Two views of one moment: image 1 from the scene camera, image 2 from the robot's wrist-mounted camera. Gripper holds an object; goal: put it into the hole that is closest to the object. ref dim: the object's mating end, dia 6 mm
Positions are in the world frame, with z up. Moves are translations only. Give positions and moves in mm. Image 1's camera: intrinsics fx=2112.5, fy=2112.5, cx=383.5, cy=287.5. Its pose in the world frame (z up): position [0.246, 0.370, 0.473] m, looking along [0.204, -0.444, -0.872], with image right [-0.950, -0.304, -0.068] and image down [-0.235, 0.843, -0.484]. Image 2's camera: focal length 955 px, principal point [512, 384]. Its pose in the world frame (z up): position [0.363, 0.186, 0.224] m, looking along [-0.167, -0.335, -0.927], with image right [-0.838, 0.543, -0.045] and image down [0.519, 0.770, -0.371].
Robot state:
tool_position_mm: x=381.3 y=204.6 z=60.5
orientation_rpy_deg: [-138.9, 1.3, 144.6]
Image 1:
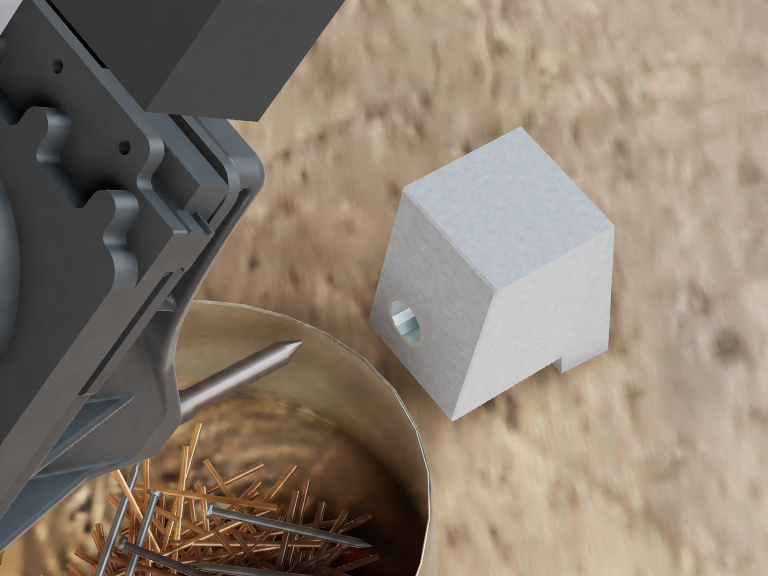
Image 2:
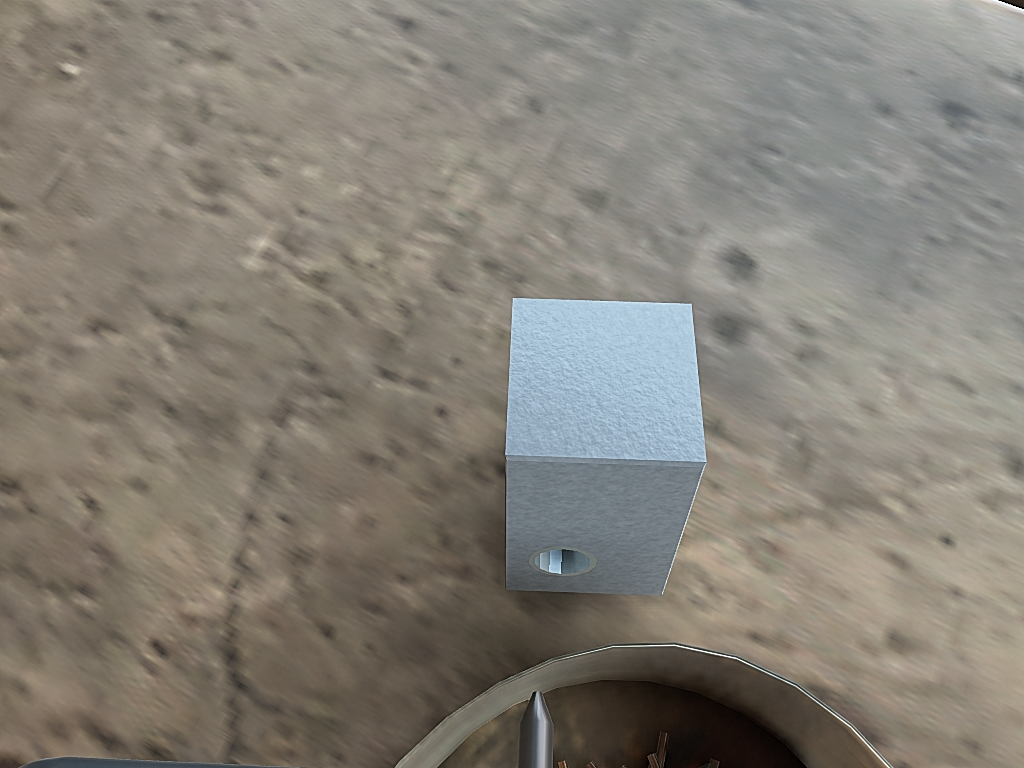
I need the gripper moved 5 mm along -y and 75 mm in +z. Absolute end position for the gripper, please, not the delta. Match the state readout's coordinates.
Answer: x=381.3 y=199.6 z=135.5
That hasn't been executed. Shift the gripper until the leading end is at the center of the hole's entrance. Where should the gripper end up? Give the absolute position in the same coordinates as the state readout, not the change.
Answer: x=363.1 y=185.7 z=45.7
